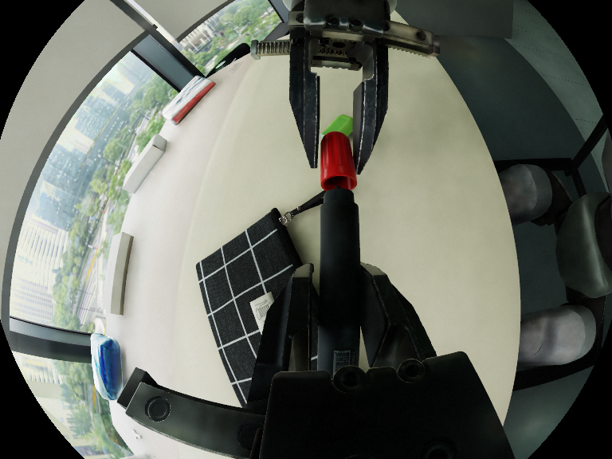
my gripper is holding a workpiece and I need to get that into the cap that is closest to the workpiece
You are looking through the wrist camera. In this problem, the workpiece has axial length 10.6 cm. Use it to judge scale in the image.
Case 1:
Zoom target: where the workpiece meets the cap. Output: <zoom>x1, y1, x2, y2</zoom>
<zoom>250, 140, 420, 310</zoom>
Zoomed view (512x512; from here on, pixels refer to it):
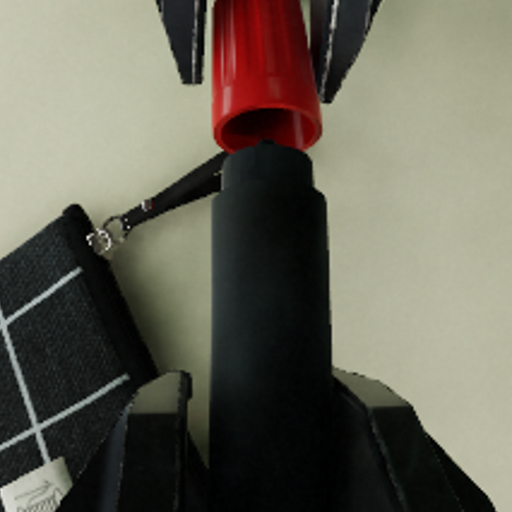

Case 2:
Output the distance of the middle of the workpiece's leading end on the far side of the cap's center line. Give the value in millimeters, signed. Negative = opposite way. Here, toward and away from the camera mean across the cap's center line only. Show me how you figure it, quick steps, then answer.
Leading end at [266, 140], cap at [267, 133]
Gap along the axis ≈ 2.4 mm
Pushed straight in, it lands at [265, 128]
Its miss has a component of 4.9 px nearer to the camera
Scale that way ≈ 2.95 px/mm
Offset = 4.9 / 2.95 = 1.7 mm
Answer: -1.7

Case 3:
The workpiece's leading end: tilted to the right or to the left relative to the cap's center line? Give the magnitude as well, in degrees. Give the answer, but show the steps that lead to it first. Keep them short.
Leading end at [266, 140]
50 mm back along its center line: [271, 440]
If it were straight, that would be at [281, 440]
The difference has a component of 10.3 px to the left
At about 6.76 px/mm, that's 10.3 / 6.76 = 1.5 mm
Its rear end leans asin(1.5 / 50) = 2° that way, so its leading end points to the right
Answer: 2° right
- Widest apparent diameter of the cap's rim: 94 px
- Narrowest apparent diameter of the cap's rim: 48 px
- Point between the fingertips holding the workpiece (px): [263, 373]
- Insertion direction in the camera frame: [0.00, -0.94, 0.33]
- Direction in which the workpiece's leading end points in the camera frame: [0.03, -0.95, 0.32]
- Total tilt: 2°
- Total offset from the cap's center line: 1.7 mm
